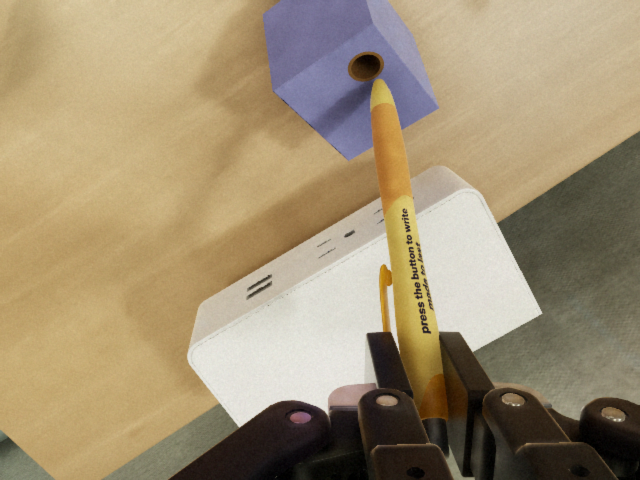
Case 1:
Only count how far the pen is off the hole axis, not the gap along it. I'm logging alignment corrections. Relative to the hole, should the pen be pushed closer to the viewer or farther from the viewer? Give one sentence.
It should be pushed closer to the viewer.

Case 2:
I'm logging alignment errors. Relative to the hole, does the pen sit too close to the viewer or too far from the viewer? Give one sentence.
It sits too far from the viewer.

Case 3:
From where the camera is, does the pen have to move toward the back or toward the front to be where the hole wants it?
front

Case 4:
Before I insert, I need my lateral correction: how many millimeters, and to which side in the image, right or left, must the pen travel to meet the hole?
3.0 mm, left

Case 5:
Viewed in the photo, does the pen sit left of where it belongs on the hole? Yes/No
No

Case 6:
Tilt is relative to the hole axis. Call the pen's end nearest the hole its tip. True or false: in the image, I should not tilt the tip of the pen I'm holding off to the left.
False

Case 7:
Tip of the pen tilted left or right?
Right

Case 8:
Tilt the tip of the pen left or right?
Left
